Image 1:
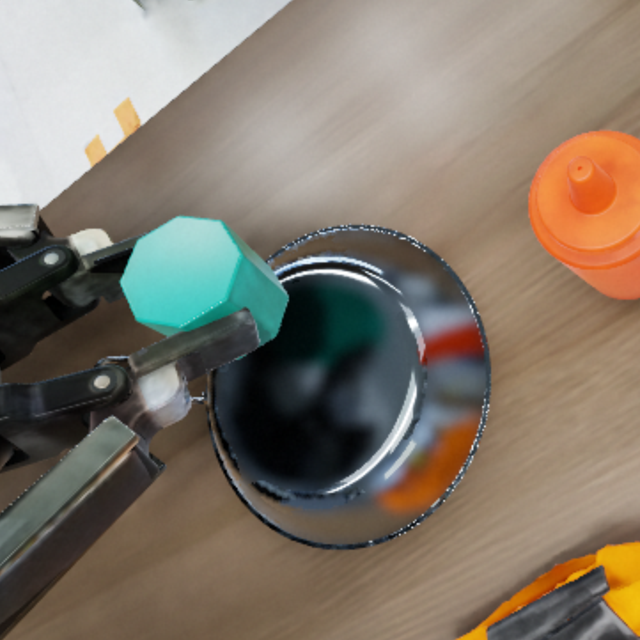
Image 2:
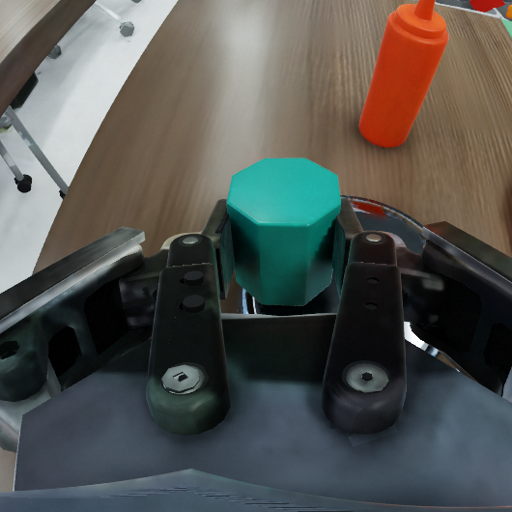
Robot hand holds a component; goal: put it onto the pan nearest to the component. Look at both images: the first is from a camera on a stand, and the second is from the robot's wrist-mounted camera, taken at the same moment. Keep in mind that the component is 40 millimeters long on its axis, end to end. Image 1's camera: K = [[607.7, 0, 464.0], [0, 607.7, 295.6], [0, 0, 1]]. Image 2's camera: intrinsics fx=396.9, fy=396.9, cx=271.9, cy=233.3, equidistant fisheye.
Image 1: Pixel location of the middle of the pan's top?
x=306, y=378

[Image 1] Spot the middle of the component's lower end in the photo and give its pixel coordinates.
x=237, y=309

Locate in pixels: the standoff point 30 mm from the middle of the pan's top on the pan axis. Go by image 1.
x=256, y=373

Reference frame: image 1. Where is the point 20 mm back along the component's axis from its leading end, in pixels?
x=211, y=291

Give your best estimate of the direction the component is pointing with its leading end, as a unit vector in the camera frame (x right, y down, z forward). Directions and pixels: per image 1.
[0.10, 0.34, 0.93]

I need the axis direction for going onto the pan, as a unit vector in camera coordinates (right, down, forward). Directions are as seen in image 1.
[0.32, 0.17, 0.93]

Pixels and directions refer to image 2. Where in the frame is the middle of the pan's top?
x=354, y=285

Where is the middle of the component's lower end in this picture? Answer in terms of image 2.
x=284, y=268

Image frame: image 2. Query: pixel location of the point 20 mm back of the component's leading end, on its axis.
x=285, y=231

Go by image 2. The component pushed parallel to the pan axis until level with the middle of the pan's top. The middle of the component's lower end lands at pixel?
x=284, y=287

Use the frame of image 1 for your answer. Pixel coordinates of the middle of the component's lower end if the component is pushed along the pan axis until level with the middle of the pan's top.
x=268, y=316

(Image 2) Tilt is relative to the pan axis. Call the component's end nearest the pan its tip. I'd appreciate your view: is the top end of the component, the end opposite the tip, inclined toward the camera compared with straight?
No

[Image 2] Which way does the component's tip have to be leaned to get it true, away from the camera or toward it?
Away

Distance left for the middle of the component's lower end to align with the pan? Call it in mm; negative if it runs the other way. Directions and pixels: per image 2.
-30

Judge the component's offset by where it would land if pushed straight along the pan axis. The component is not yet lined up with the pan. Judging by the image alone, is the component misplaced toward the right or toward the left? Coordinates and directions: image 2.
Toward the left

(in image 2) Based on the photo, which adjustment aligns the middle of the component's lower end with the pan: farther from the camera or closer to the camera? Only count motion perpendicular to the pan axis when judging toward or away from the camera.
Farther

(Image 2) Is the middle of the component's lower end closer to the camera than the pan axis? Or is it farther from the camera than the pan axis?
Closer

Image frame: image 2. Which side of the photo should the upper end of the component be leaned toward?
The right.
